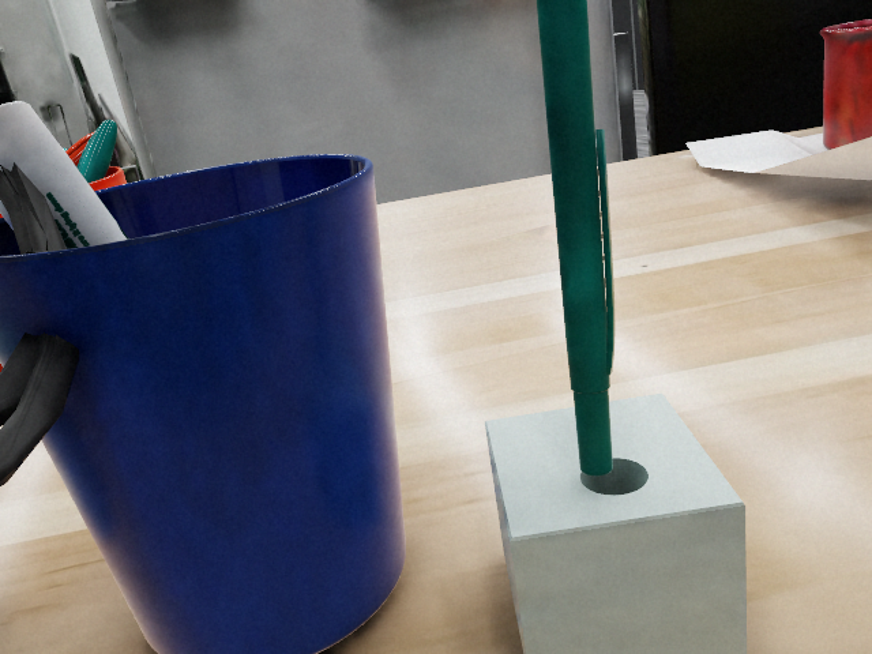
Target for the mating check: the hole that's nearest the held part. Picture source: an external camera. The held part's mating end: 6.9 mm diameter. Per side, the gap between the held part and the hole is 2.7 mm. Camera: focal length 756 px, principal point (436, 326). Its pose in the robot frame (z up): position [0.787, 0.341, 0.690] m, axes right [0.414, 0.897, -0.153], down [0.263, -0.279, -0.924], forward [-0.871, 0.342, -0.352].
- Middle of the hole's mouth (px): (613, 475)
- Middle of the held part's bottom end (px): (596, 471)
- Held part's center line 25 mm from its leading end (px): (587, 339)
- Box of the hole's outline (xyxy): [580, 458, 648, 495]
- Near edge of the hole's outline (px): (615, 495)
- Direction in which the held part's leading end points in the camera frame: [0.11, 0.97, 0.20]
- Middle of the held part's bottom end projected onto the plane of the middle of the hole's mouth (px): (597, 479)

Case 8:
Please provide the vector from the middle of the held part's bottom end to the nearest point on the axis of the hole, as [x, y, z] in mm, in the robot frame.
[1.0, 3.0, 0.0]

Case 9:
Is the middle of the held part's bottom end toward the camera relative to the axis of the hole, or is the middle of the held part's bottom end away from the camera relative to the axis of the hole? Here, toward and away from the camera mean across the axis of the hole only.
Toward

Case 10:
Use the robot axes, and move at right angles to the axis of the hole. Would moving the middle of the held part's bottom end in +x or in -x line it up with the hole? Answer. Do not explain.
+x

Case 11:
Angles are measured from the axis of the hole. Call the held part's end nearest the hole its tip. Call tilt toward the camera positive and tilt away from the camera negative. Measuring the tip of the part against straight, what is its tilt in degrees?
+10°

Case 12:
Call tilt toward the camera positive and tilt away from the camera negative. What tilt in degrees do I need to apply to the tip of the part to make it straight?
-10°

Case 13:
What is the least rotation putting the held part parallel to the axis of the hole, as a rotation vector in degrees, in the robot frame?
[6, 8, 0]
